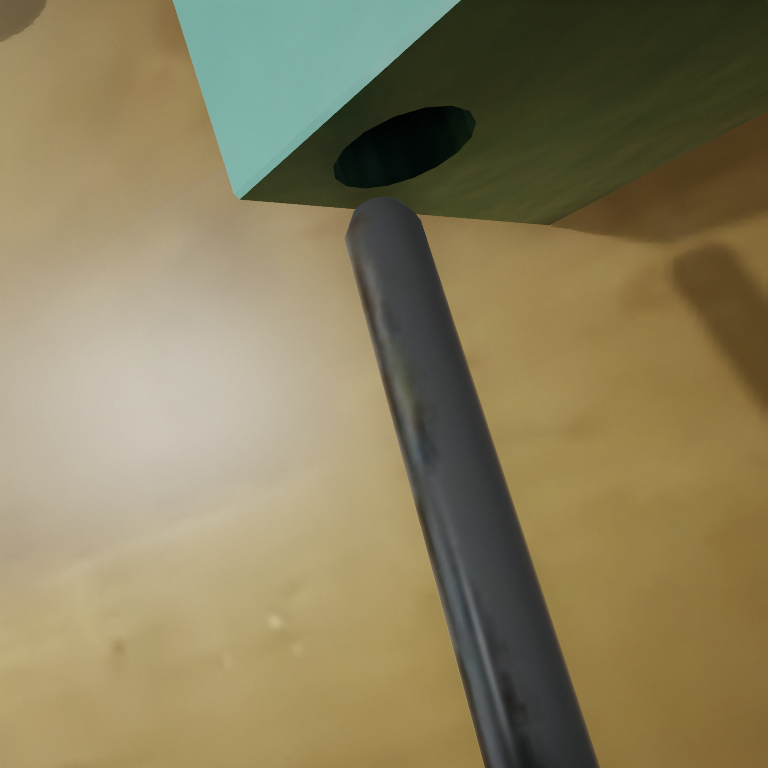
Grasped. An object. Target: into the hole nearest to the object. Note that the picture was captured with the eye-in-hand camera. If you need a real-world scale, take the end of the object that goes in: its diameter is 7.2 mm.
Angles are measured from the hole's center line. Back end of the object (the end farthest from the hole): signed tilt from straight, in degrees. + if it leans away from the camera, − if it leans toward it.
-16°
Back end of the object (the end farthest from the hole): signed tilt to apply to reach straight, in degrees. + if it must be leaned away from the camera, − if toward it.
16°
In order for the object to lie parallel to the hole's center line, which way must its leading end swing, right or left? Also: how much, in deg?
1° left
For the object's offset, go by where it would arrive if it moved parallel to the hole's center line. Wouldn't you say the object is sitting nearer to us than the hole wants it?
No
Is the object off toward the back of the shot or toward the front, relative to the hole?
Toward the back
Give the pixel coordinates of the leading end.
(377, 214)
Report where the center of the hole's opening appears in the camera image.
(404, 151)
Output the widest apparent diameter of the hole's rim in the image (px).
150
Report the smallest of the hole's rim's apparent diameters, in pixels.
63
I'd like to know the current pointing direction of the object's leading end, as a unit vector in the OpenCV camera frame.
[-0.24, -0.90, 0.35]
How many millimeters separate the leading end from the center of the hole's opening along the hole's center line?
3.1 mm
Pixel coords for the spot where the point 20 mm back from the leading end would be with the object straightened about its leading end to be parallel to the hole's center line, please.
(447, 422)
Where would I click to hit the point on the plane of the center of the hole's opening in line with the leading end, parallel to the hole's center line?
(367, 183)
